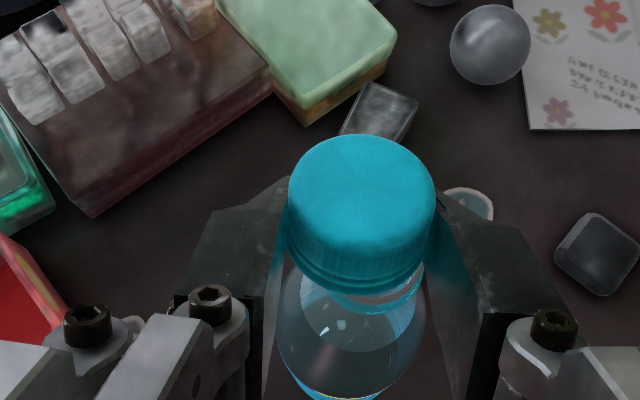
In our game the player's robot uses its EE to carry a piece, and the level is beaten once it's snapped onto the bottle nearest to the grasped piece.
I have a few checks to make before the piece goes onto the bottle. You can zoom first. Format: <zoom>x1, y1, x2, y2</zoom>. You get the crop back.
<zoom>230, 150, 470, 390</zoom>
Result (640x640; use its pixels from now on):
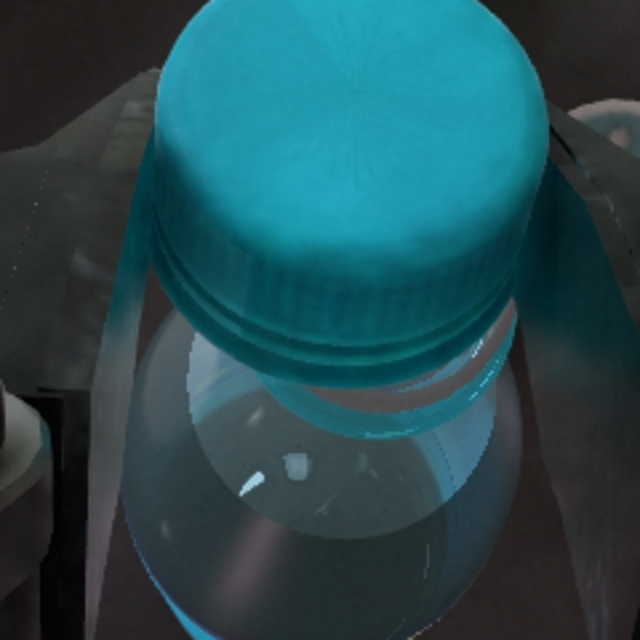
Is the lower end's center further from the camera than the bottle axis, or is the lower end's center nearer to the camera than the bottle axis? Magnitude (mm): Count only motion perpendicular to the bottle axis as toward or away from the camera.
nearer, 2.7 mm
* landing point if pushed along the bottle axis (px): (324, 261)
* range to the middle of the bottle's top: 13.9 cm
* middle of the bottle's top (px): (389, 251)
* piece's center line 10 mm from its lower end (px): (345, 150)
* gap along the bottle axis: 13.6 mm
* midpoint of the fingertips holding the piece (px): (333, 114)
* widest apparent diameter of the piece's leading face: 383 px
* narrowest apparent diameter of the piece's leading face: 323 px
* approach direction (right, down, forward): [-0.01, 0.36, 0.93]
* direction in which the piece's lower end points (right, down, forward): [-0.04, 0.57, 0.82]
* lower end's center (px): (334, 216)
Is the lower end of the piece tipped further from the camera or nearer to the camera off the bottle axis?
nearer
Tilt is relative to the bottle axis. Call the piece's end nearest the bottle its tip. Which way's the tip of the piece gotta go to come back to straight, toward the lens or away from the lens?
Away
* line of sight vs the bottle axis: 17 degrees
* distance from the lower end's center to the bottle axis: 6.1 mm
